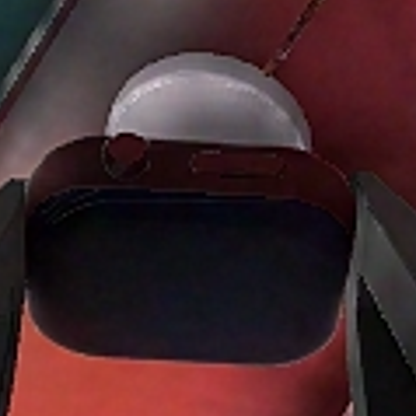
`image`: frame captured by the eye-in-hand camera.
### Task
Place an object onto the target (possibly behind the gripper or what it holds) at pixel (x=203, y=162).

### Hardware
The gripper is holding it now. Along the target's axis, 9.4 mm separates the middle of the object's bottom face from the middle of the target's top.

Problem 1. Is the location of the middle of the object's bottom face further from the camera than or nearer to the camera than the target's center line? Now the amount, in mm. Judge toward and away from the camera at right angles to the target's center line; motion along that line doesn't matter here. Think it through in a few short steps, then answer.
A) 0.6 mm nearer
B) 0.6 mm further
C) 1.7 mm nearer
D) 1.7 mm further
Leading end at (190, 215), target at (203, 162)
Gap along the axis ≈ 9.4 mm
Pushed straight on, it lands at (201, 172)
Its miss has a component of 9.6 px further from the camera
Scale that way ≈ 5.61 px/mm
Offset = 9.6 / 5.61 = 1.7 mm
Answer: D

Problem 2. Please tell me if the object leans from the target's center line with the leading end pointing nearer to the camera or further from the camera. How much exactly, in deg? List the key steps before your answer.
Leading end at (190, 215)
10 mm back along its center line: (186, 280)
If it were straight, that would be at (176, 266)
The difference has a component of 12.6 px further from the camera
At about 5.88 px/mm, that's 12.6 / 5.88 = 2.1 mm
Its rear end leans asin(2.1 / 10) = 12° that way, so its leading end points nearer to the camera
Answer: Nearer, 12 degrees

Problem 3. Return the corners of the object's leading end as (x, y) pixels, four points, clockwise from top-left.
(43, 121), (348, 140), (321, 299), (47, 283)

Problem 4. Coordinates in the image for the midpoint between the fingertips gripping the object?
(189, 215)
